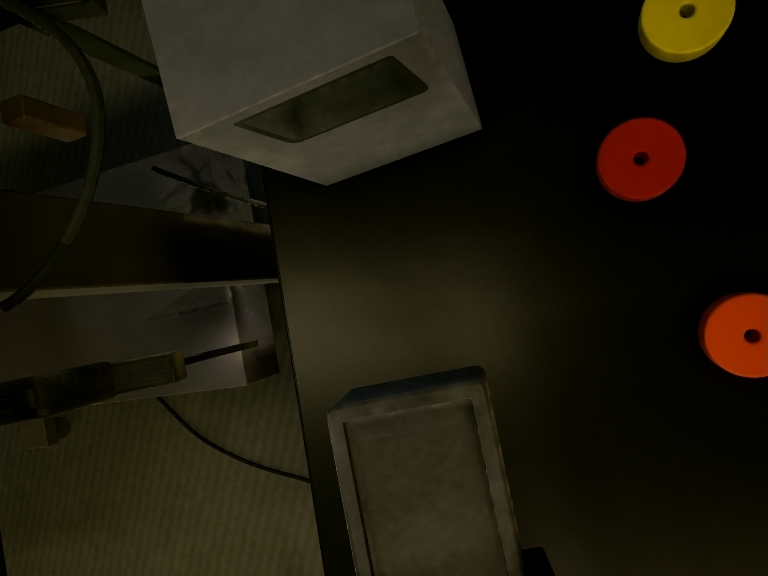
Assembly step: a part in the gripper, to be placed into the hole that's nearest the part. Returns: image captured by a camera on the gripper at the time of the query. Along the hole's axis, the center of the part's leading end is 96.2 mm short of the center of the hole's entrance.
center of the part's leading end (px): (408, 383)
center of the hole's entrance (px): (335, 106)
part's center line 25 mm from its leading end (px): (424, 460)
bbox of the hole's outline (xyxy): [243, 57, 421, 143]
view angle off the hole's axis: 68°
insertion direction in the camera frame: [-0.26, -0.97, 0.04]
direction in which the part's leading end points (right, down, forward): [-0.20, -0.98, 0.01]
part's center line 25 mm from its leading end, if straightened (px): (429, 460)
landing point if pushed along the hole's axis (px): (332, 96)

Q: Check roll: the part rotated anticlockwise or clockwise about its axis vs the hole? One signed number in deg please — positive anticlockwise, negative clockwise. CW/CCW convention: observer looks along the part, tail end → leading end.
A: -14

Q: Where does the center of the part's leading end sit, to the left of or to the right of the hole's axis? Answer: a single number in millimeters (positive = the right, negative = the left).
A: -0.1

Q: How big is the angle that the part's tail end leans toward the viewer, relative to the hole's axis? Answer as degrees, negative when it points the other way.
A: -2

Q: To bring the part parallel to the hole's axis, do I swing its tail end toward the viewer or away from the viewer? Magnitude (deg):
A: 2° toward

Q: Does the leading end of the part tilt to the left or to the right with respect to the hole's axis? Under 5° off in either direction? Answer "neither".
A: neither

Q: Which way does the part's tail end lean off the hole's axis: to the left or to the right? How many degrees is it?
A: 3° left

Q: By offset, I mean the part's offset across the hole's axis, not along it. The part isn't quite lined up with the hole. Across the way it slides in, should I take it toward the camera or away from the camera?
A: away
